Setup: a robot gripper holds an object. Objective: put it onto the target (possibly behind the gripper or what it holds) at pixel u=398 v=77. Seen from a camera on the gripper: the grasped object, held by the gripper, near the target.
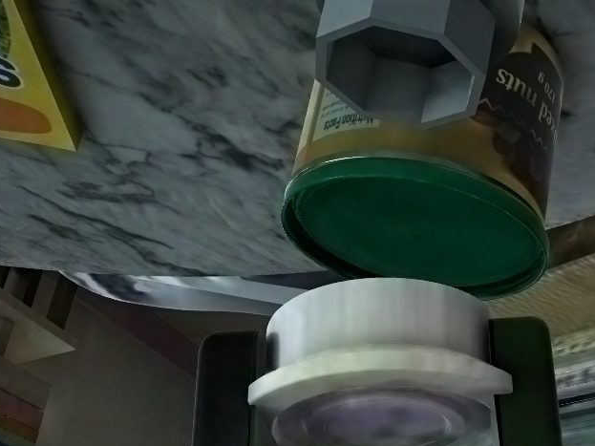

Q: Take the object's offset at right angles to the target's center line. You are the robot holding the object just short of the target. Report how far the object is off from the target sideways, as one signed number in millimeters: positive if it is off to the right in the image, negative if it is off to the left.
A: +4.7 mm
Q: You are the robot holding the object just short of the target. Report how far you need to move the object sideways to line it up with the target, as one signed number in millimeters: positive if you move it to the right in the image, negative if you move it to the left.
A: -4.7 mm
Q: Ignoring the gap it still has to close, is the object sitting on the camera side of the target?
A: No
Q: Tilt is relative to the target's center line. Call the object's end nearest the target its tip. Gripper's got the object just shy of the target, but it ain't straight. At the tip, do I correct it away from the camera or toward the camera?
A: Toward
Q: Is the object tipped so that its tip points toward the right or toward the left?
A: Its tip points toward the left.
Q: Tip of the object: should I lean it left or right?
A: Right.
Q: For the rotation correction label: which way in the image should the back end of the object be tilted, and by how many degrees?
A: Left, 10°
